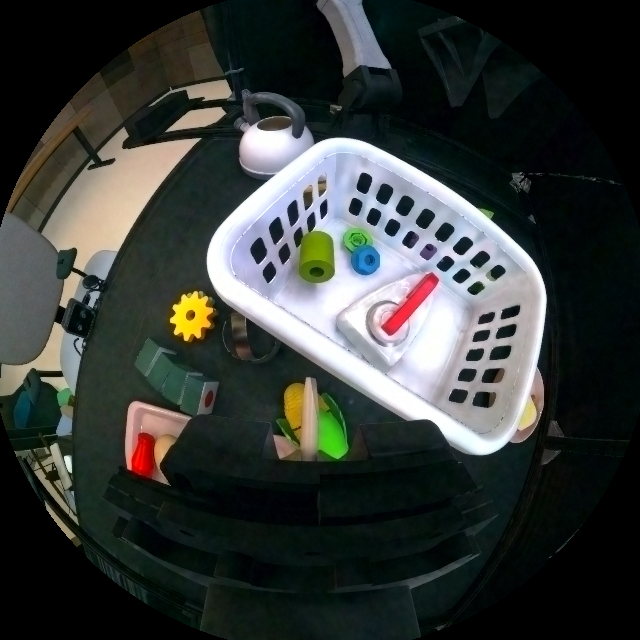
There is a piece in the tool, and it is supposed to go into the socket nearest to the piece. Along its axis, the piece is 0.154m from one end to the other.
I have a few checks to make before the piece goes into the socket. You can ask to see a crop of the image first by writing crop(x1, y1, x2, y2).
crop(170, 220, 440, 490)
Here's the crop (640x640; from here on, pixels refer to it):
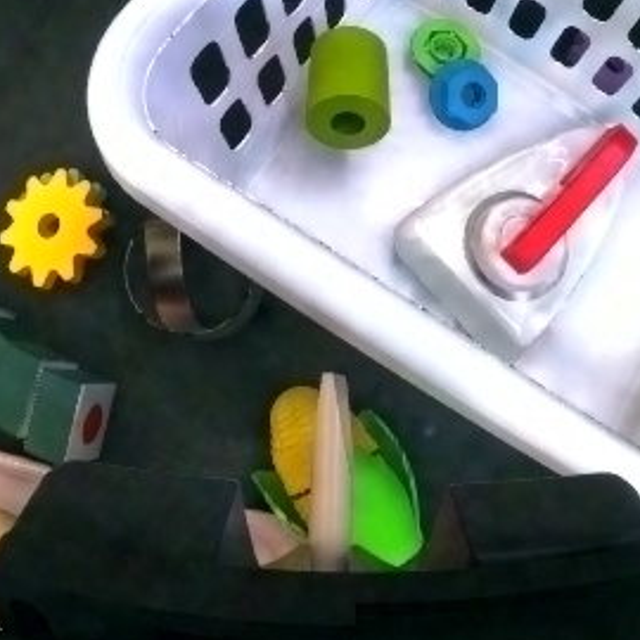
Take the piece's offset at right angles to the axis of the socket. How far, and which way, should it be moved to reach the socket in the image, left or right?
3 mm right
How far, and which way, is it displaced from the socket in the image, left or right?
3 mm left
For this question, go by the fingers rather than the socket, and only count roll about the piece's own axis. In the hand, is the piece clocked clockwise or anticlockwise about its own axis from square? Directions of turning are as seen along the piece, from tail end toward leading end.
anticlockwise
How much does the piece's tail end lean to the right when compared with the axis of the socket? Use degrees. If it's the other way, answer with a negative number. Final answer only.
-1
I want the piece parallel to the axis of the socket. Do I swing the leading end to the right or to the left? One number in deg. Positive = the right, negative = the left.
-1
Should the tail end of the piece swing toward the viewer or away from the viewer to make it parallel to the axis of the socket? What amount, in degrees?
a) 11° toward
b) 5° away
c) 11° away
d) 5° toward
a
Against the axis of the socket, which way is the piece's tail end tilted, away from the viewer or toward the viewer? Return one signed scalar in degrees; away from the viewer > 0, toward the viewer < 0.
11
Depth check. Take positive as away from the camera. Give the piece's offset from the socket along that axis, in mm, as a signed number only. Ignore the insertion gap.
-2
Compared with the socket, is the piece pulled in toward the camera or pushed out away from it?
Pulled in
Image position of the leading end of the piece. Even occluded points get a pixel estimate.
[334, 374]
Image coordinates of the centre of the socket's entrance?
[347, 123]
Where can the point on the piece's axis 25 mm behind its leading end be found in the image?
[332, 459]
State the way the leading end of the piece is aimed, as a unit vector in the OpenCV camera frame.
[0.02, -0.95, 0.31]
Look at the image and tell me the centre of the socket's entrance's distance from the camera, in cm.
20.8 cm
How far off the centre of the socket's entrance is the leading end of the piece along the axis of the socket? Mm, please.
96 mm
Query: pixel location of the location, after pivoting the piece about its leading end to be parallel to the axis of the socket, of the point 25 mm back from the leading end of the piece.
[333, 459]
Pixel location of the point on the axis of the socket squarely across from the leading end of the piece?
[345, 376]
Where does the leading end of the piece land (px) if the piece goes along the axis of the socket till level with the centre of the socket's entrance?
[339, 119]
